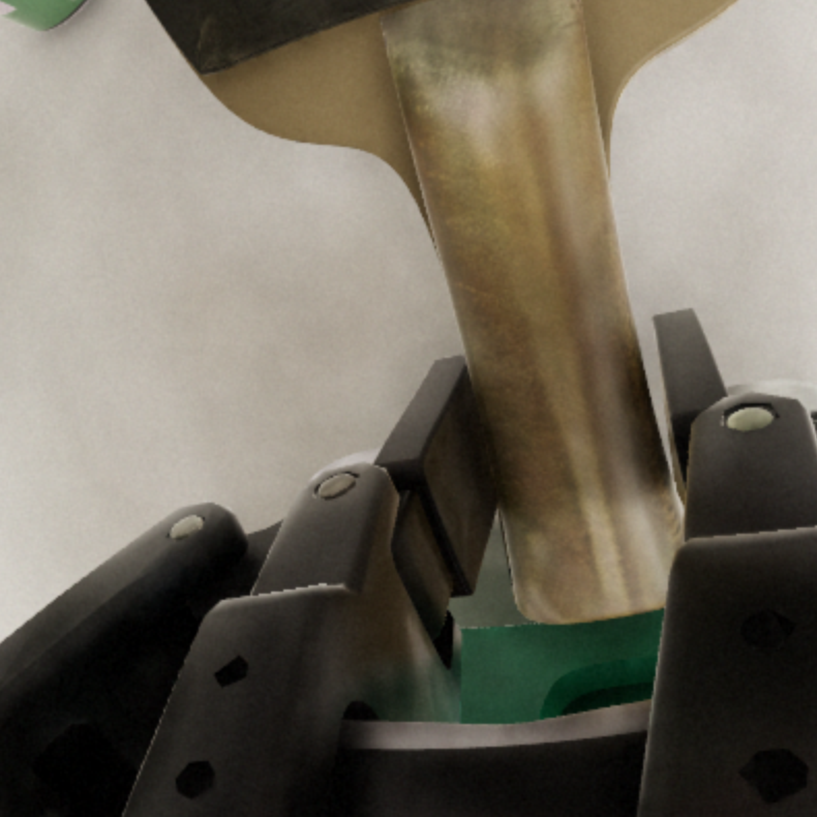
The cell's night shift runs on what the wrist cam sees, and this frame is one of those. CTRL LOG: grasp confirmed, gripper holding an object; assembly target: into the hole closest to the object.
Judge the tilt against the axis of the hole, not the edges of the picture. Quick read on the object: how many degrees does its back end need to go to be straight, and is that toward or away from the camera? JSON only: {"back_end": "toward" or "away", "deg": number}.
{"back_end": "toward", "deg": 19}
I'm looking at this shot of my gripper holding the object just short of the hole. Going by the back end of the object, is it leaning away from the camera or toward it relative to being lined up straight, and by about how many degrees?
Away from the camera, 19°
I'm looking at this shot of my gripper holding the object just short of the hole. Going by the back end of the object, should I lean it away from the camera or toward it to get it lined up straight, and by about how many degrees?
Toward the camera, 19°
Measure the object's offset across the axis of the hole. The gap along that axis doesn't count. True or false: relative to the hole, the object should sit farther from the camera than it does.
False
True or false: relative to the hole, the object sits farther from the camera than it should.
True
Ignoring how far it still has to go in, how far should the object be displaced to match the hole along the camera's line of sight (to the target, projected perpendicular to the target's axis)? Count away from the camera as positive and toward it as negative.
-20.0 mm
